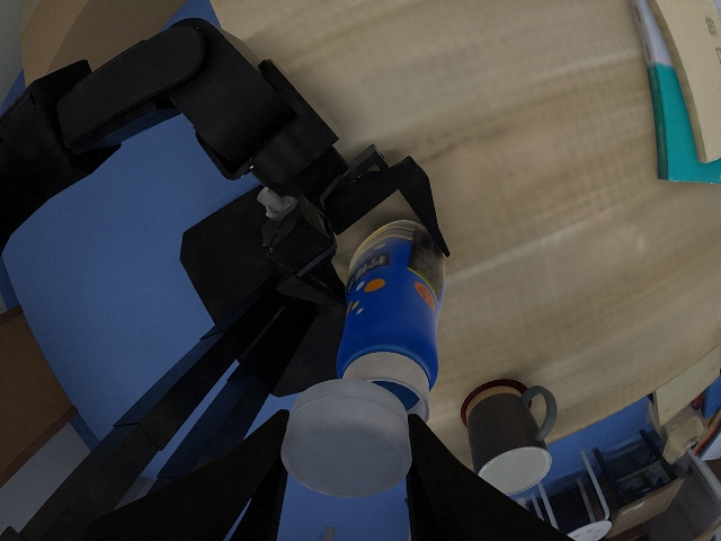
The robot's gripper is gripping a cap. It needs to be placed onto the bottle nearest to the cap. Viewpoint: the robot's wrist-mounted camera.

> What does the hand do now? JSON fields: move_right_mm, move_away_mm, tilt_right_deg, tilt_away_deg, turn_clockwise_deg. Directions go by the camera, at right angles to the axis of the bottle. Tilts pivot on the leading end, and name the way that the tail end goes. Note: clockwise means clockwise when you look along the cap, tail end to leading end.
{"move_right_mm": 11.0, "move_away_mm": -2.2, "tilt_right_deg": -6, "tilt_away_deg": 0, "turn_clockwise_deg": 0}
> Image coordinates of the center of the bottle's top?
[382, 413]
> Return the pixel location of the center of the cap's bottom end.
[348, 422]
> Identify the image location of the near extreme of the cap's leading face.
[354, 377]
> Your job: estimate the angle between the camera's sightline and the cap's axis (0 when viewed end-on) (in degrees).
45°
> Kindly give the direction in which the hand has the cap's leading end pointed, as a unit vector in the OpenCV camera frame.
[0.02, -0.31, 0.95]
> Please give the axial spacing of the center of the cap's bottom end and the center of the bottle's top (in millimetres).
5.3 mm
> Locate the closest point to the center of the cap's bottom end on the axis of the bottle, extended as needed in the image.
[380, 423]
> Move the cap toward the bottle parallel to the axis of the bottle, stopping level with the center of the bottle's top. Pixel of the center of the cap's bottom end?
[351, 412]
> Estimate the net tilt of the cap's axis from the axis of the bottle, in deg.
6°
